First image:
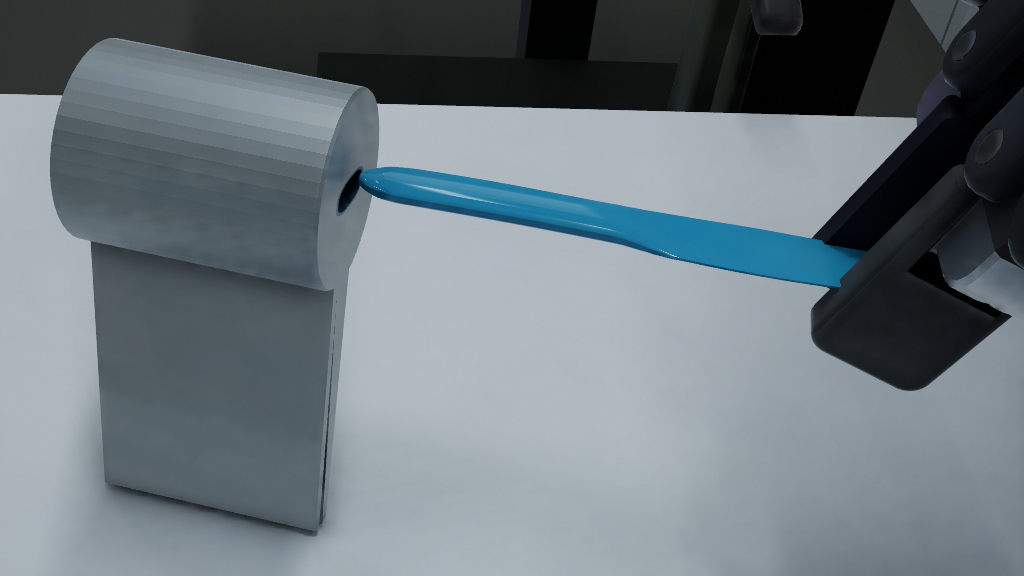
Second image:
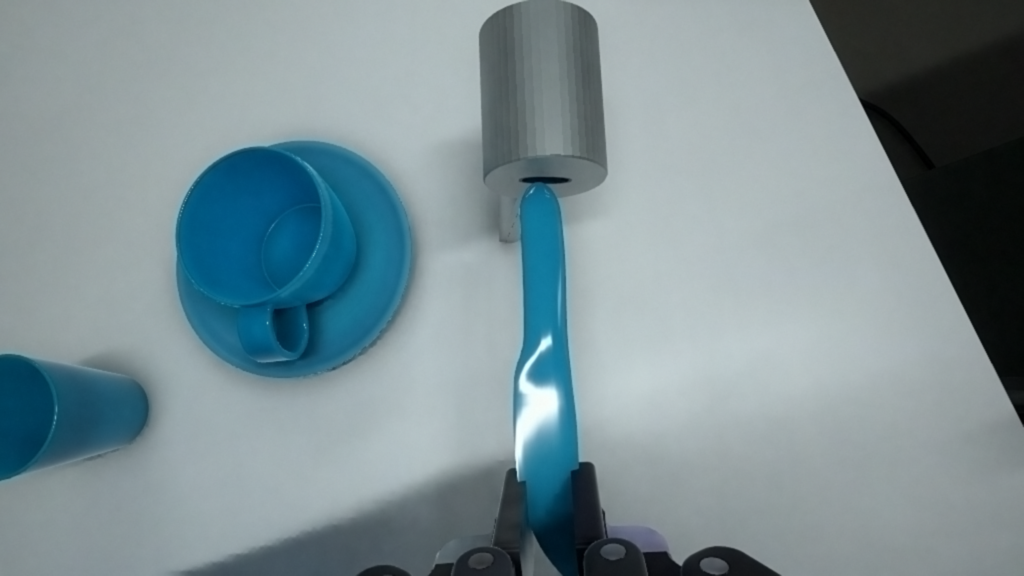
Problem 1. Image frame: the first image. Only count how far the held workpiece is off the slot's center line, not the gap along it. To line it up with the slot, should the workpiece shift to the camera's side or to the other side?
the other side

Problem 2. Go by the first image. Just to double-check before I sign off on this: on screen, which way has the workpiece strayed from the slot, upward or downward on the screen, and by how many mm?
Upward, 2.6 mm

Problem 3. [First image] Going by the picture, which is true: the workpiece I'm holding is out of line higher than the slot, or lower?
higher

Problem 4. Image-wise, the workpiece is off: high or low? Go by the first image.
High
